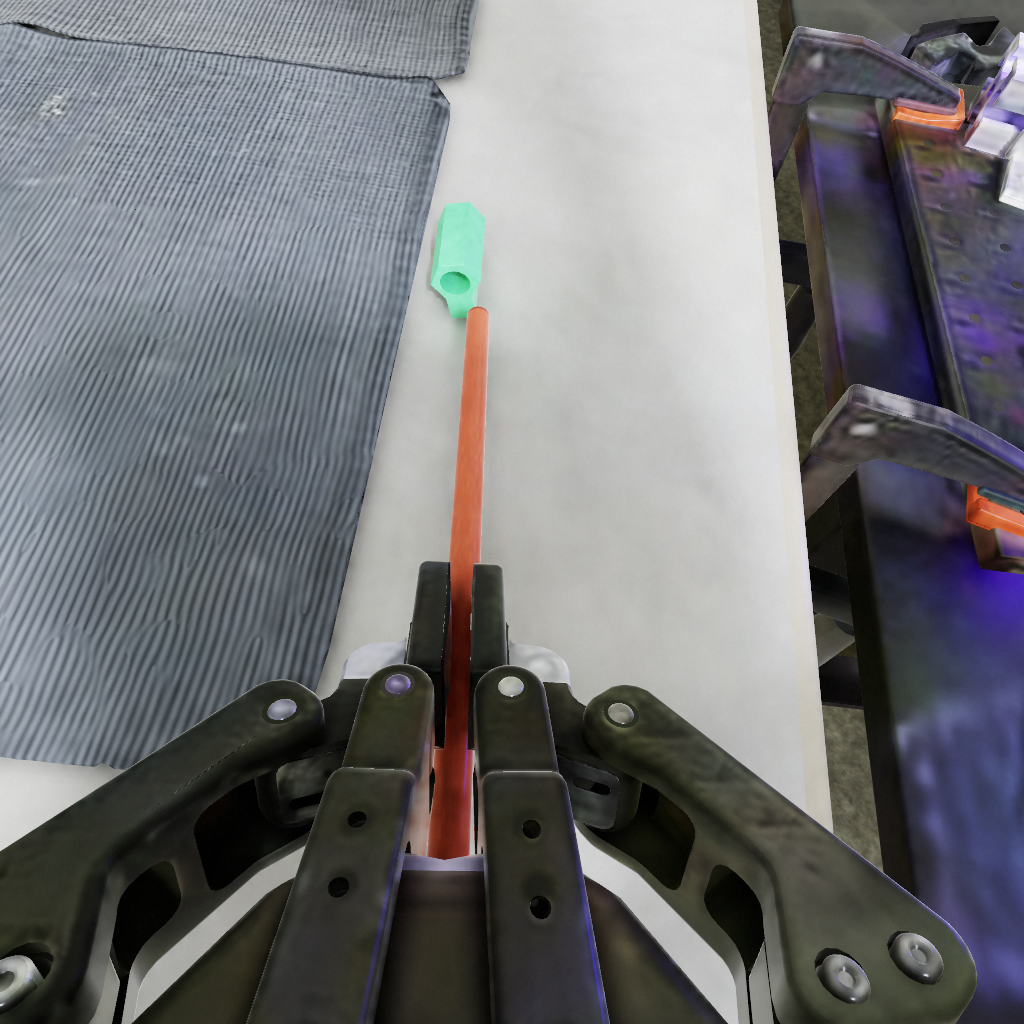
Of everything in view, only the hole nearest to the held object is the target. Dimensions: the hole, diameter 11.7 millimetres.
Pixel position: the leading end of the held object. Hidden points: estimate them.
(478, 315)
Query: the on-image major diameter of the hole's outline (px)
31 px
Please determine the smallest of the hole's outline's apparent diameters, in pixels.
23 px
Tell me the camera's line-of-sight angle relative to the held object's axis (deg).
33 degrees
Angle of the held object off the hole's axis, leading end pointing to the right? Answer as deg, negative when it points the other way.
-1
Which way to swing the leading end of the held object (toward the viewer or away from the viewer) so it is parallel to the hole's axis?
Toward
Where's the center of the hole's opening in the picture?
(455, 283)
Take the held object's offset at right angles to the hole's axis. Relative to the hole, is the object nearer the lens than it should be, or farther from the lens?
Nearer
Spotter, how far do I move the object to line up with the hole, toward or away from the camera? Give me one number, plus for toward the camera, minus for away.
-8.6 mm
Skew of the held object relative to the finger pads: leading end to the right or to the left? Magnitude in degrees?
Right, 1 degree
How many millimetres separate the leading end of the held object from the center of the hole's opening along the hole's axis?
22.9 mm
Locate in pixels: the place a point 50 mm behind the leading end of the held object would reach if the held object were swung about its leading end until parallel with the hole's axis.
(468, 431)
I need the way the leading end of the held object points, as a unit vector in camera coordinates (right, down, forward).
[0.00, -0.76, 0.66]
